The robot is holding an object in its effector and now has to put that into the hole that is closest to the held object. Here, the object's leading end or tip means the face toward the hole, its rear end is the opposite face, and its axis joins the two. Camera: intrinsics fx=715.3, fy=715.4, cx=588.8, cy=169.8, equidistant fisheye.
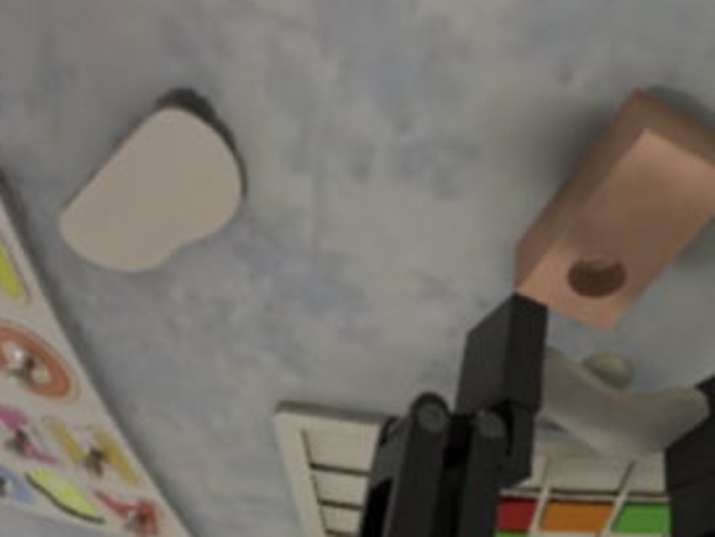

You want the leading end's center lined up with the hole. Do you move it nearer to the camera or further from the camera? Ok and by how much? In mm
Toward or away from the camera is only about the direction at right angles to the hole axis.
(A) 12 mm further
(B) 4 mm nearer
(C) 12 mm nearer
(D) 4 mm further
B

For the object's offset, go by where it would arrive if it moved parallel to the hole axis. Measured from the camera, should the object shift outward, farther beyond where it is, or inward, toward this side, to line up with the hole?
Inward
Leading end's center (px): (603, 362)
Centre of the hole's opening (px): (596, 277)
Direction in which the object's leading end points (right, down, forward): [-0.07, -0.58, 0.81]
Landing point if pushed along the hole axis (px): (596, 288)
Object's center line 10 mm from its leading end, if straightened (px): (607, 399)
